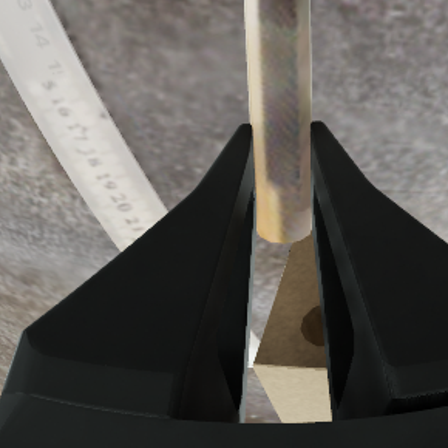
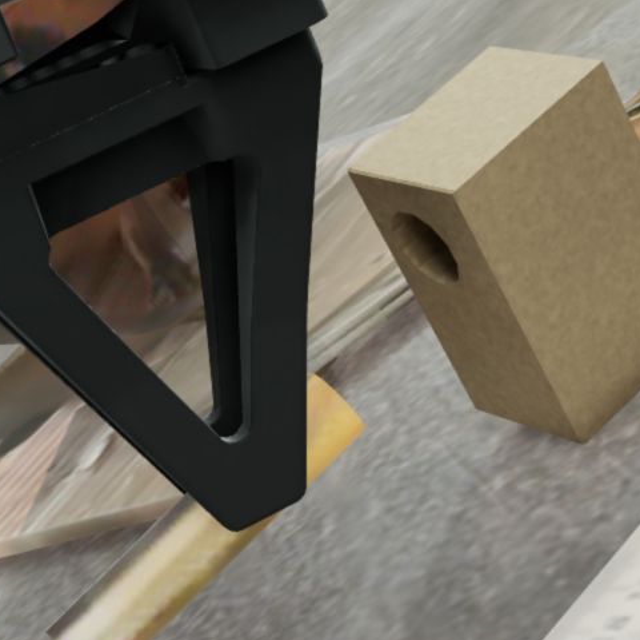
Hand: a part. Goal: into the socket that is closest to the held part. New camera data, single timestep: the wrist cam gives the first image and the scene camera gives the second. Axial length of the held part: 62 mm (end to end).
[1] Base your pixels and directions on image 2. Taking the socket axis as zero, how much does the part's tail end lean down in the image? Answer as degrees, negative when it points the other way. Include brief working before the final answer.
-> Leading end at (337, 400)
50 mm back along its center line: (125, 608)
If it were straight, that would be at (122, 594)
The difference has a component of 13.4 px down in the image
At about 6.07 px/mm, that's 13.4 / 6.07 = 2.2 mm
Its tail end leans asin(2.2 / 50) = 3° that way, so its leading end points up in the image
So: 3
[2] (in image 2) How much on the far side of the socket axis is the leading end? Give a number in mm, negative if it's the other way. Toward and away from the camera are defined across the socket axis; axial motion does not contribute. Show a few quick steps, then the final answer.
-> Image 2: leading end at (337, 400), socket at (424, 248)
Image 1: leading end at (284, 227), socket at (330, 323)
Let g be the gap along the axis, d the offset away from image 2's camera, and s the offset downward in image 2
s ≈ 9.4 mm
In image 2 it looks 28.2 mm out along the axis: 0.91 g + 0.41 d - 0.01 s = 28.2
In image 1 it looks -4.7 mm across the axis (right is positive): 0.98 d - 0.19 s = -4.7
Solving: g = 32.4 mm, d = -3.0 mm
So: -3.0
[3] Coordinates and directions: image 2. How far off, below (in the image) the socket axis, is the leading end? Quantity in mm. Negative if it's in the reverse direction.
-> 9.4
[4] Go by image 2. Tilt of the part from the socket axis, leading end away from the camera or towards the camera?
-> Towards
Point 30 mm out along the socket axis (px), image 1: (310, 251)
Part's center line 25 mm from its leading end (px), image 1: (281, 138)
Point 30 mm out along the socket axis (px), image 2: (304, 354)
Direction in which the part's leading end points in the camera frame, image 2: [0.71, -0.69, 0.14]
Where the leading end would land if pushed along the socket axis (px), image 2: (465, 283)
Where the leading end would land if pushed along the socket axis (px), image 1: (308, 305)
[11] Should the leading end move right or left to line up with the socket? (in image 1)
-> Right
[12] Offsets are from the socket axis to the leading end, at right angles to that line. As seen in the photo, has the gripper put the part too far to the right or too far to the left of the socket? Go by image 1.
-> It has put it too far to the left.
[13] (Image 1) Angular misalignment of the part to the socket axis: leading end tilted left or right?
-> Left
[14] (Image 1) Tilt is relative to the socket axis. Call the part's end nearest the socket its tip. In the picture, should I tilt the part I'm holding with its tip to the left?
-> No
